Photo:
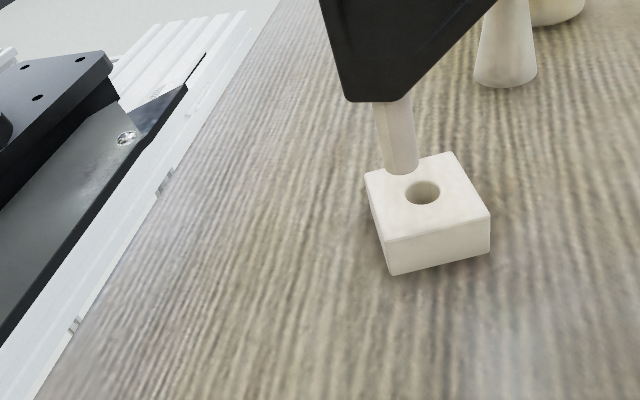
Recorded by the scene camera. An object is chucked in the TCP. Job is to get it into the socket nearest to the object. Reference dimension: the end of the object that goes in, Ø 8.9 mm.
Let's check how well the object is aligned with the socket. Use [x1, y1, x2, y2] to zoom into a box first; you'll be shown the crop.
[280, 70, 510, 300]
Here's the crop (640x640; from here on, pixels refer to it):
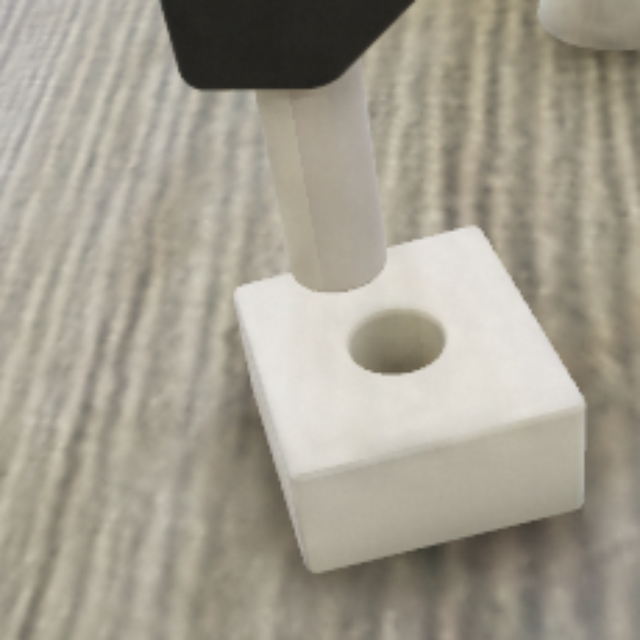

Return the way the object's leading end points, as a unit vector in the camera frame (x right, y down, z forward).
[0.23, 0.74, 0.63]

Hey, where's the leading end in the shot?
(338, 266)

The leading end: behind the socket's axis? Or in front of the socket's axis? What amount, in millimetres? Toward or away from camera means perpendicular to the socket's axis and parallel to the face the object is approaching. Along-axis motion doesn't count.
7.5 mm in front

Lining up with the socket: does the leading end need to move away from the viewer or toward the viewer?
Away

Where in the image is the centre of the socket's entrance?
(396, 338)

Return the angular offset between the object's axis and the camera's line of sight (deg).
53

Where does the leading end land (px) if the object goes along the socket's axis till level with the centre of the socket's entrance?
(356, 394)

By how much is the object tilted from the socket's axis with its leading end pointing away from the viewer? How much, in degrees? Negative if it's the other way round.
-1

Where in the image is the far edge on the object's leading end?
(336, 237)

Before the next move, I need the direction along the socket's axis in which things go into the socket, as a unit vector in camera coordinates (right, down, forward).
[0.22, 0.73, 0.65]

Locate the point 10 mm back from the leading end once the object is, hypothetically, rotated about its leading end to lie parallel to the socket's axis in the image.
(326, 176)

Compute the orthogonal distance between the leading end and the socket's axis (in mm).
8.8
